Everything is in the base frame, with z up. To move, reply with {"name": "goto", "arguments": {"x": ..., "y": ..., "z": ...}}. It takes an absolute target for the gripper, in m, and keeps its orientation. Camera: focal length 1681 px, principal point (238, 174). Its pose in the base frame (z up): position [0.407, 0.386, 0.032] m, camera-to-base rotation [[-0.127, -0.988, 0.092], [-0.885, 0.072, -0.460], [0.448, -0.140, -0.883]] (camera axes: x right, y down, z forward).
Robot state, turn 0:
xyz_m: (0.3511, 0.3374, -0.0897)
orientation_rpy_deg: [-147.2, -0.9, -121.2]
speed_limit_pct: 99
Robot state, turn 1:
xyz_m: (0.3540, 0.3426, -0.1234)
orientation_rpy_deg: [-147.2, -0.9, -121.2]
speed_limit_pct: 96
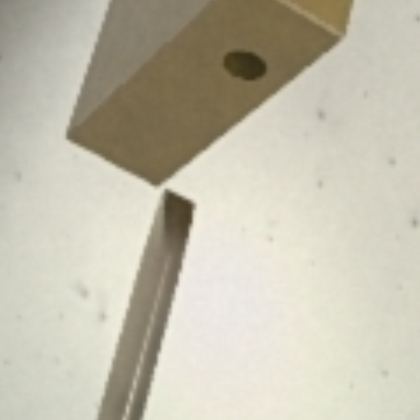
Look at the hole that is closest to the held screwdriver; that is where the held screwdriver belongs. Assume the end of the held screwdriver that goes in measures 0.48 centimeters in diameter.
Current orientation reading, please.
[-147.2, -0.9, -121.2]
